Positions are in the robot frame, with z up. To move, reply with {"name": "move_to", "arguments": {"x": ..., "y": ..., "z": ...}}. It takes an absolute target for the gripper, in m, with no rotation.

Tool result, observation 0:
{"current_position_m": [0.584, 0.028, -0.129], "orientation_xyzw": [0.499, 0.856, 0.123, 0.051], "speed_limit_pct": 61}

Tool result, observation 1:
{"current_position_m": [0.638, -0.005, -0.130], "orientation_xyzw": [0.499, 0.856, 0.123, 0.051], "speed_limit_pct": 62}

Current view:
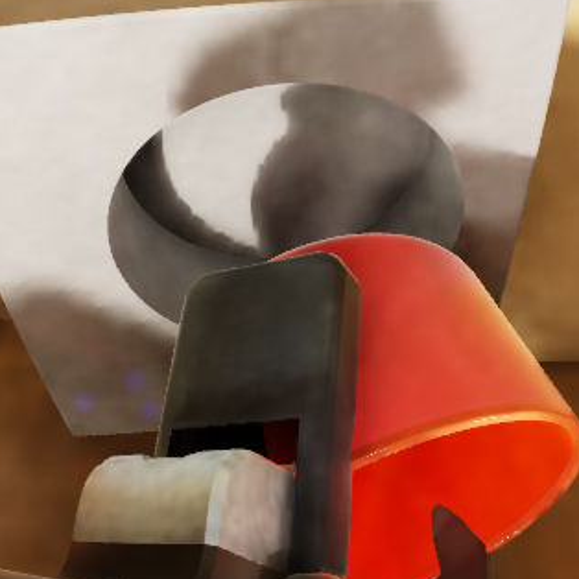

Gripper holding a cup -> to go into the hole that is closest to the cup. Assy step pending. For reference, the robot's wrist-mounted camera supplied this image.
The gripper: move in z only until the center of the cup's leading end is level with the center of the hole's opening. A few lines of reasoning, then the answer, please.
Now at [0.638, -0.005, -0.130]
Move by [0.000, 0.000, -0.010]
x: 0.638 + 0.000 = 0.638
y: -0.005 + 0.000 = -0.005
z: -0.130 - 0.010 = -0.140
Final answer: {"name": "move_to", "arguments": {"x": 0.638, "y": -0.005, "z": -0.140}}
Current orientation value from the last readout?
[0.499, 0.856, 0.123, 0.051]
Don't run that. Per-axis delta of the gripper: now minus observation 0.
[0.054, -0.033, -0.001]
